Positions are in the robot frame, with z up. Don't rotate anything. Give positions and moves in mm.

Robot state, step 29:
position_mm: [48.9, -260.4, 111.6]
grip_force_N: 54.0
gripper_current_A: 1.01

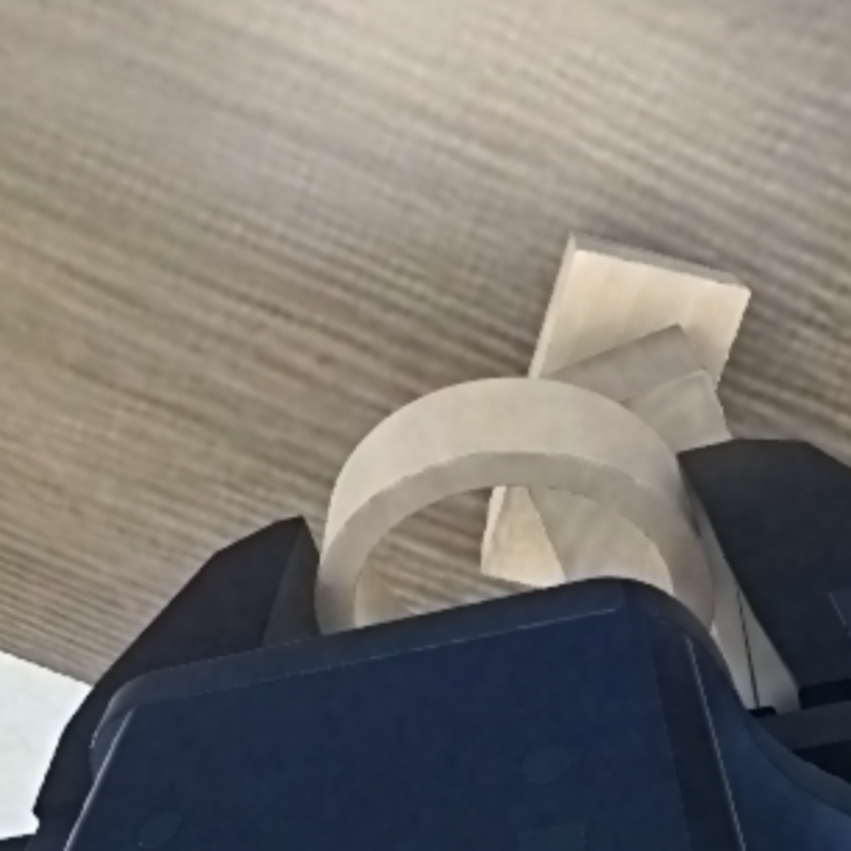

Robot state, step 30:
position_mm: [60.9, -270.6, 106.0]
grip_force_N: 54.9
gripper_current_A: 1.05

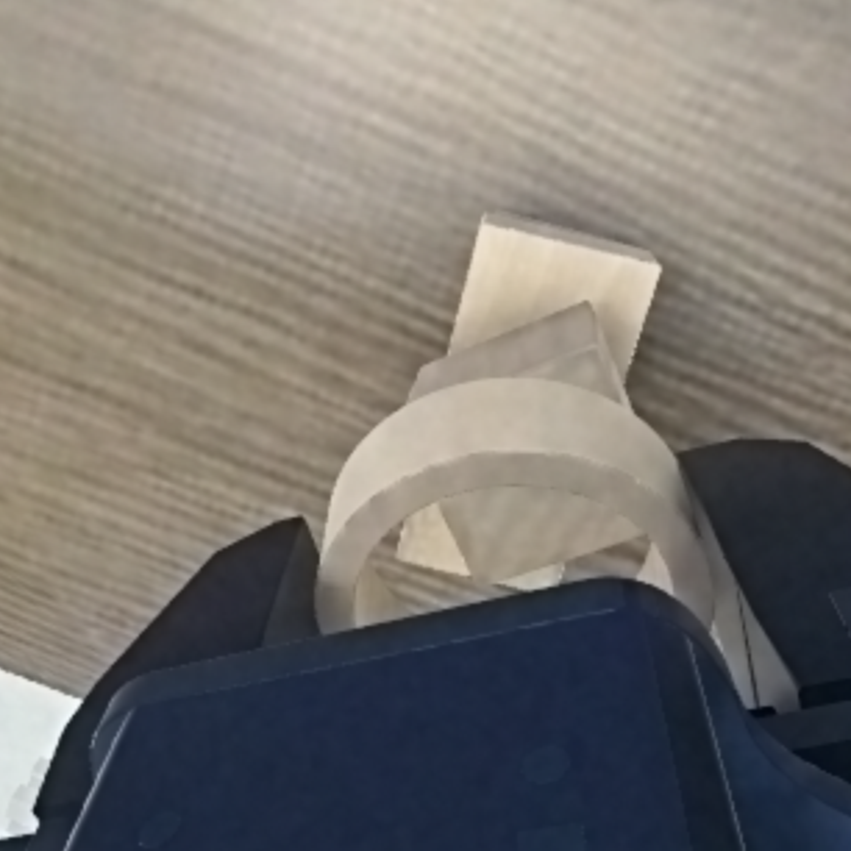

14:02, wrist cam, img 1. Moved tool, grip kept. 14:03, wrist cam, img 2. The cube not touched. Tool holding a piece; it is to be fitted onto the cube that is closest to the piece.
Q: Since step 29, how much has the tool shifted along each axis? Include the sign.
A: [12.0, -10.2, -5.6]
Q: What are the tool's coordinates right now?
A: [60.9, -270.6, 106.0]
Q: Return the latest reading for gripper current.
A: 1.05 A
